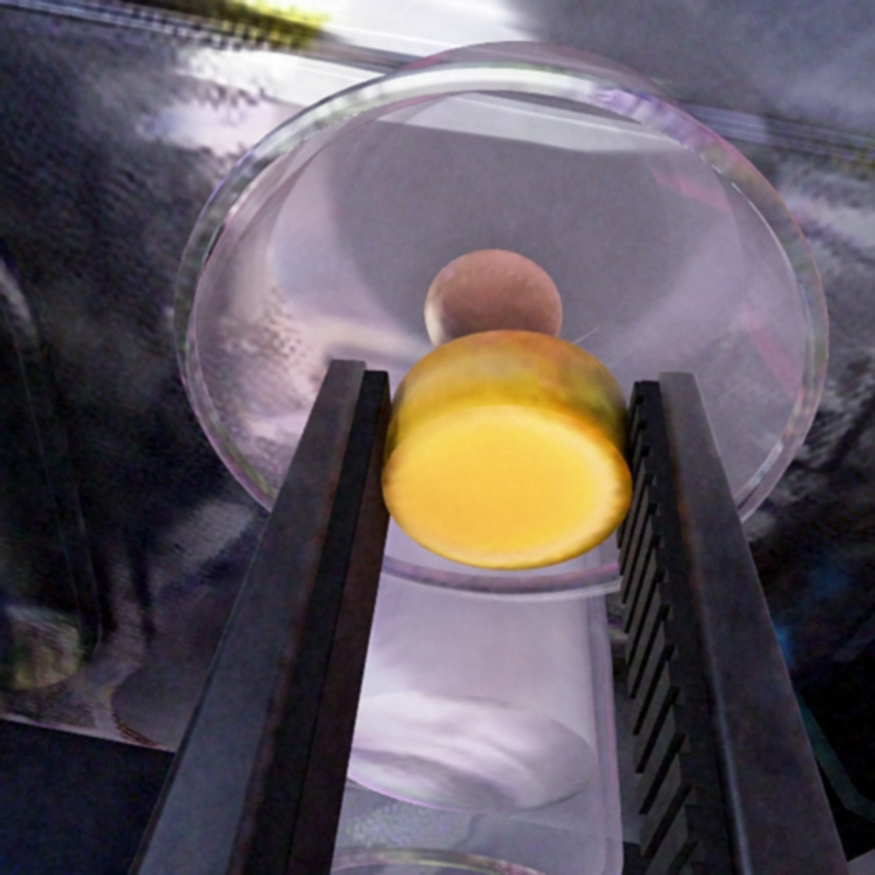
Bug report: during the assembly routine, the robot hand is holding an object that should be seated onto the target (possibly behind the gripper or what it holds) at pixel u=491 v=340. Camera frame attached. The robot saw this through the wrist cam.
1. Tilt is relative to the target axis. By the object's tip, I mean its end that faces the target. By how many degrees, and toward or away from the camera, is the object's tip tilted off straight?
2 degrees, toward the camera.
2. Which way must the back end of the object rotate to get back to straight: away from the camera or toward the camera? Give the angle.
Toward the camera, 2°
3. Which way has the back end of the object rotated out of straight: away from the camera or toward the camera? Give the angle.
Away from the camera, 2°
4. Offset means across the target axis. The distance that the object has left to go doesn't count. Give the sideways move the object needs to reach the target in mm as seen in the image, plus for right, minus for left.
-3.6 mm
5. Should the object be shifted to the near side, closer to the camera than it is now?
No
